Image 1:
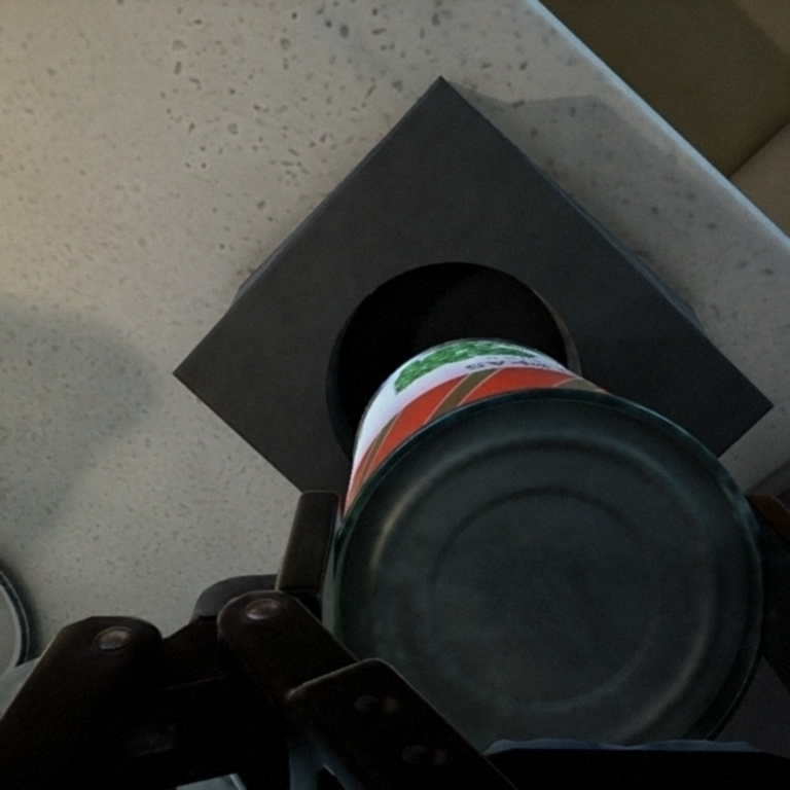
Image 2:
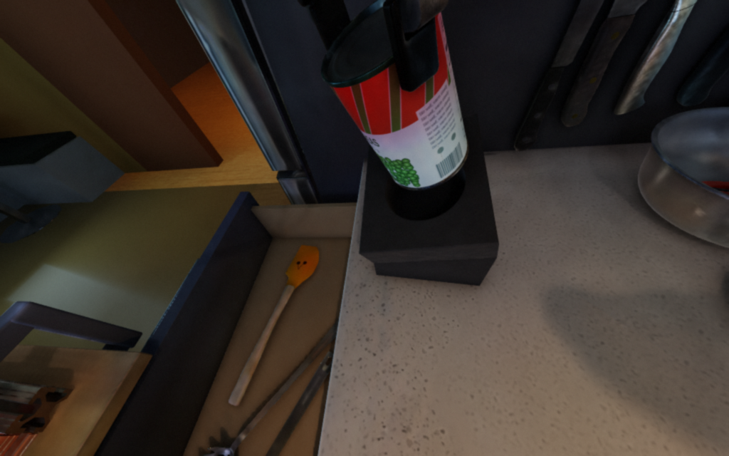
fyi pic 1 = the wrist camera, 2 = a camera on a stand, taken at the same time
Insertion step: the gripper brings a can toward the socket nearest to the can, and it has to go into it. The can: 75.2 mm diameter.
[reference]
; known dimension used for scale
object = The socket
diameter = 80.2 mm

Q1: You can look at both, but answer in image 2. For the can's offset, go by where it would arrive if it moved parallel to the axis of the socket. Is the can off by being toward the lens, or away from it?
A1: Away from the lens, 16.0 mm.
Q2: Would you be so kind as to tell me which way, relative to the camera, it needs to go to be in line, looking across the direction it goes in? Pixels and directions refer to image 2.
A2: Toward the camera
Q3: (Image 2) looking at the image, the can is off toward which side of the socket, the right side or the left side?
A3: the right side
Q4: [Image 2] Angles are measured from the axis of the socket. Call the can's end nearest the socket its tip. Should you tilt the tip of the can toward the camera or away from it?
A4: away
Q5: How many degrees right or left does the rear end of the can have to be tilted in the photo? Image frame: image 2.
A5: 4° right.
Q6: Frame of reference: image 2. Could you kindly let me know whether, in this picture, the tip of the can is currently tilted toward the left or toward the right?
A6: The tip is tilted toward the right.
